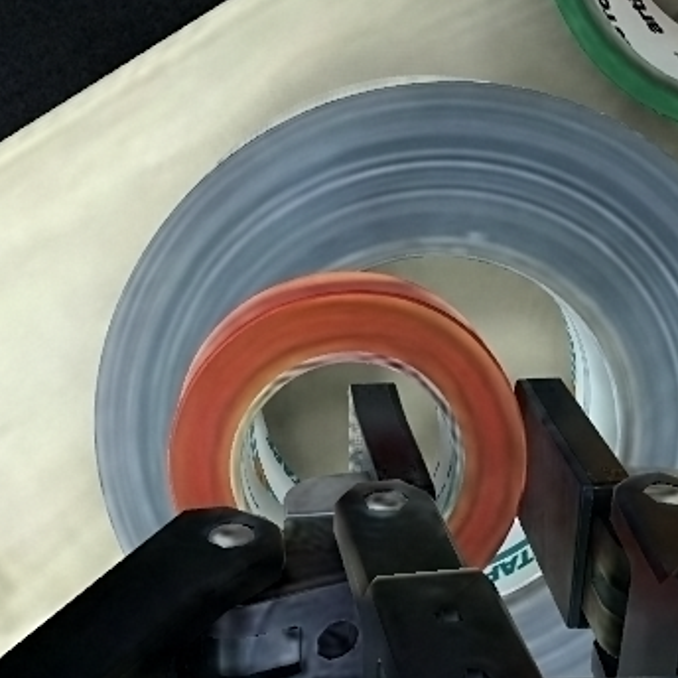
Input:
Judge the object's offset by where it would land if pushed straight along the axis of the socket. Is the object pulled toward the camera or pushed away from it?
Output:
pulled

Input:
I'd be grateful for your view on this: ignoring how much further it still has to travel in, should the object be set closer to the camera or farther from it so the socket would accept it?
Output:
farther

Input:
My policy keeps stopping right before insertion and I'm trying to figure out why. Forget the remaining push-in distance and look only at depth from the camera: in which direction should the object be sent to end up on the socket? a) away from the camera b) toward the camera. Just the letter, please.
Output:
a

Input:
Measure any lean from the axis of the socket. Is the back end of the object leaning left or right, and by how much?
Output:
Right, 5°

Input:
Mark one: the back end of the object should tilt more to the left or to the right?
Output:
left

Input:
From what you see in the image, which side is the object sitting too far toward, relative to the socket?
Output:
The left

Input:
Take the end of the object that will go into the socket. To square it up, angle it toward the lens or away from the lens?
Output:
Toward the lens
